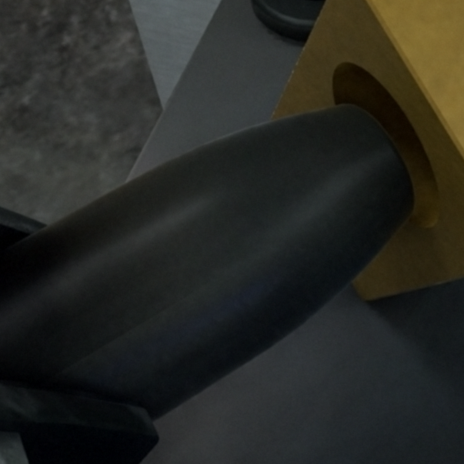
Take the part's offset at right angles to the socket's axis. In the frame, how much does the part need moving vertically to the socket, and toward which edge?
1.8 mm, toward the top edge

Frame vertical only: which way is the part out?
Toward the bottom

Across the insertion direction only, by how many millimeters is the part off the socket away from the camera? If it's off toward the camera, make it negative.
+1.8 mm
